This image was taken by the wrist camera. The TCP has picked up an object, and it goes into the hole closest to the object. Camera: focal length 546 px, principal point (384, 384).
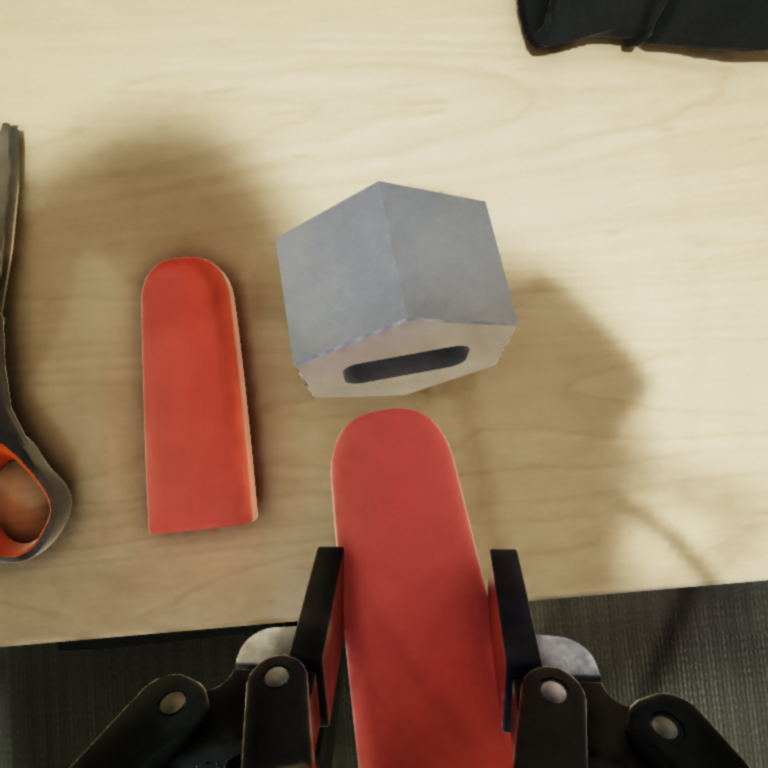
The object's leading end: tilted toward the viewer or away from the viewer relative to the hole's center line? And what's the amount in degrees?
1 deg toward
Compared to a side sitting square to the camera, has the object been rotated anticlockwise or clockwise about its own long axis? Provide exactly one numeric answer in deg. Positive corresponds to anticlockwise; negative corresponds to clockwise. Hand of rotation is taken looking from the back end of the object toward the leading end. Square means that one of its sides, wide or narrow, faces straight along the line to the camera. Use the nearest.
-9
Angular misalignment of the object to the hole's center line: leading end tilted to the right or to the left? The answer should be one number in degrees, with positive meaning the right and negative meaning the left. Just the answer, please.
+1
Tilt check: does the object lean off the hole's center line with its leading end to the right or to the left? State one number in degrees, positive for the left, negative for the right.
-1
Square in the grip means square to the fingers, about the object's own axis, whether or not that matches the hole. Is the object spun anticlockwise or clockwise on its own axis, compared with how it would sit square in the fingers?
Clockwise
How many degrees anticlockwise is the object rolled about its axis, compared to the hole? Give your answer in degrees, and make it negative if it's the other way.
-8
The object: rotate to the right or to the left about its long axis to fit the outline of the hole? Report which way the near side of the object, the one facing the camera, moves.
Left
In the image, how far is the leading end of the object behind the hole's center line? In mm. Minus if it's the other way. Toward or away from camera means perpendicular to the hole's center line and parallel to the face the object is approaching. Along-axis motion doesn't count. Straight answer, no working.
+0.8
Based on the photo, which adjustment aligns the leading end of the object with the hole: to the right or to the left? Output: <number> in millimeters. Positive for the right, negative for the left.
+9.9
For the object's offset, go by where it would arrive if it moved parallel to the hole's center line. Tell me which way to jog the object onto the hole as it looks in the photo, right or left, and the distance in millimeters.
Right, 9.9 millimeters
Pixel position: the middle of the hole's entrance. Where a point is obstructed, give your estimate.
(405, 365)
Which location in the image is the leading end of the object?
(382, 413)
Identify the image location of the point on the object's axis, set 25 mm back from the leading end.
(396, 495)
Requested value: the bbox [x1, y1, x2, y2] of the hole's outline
[340, 343, 472, 385]
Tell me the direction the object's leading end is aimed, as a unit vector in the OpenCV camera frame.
[-0.16, -0.95, 0.25]
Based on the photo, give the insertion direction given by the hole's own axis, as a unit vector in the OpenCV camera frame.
[-0.18, -0.95, 0.27]
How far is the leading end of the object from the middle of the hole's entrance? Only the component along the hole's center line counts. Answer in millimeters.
13.3 mm
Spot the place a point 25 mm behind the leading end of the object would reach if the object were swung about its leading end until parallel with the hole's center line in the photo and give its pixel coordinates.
(397, 495)
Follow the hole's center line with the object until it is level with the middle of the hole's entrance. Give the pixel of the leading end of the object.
(374, 372)
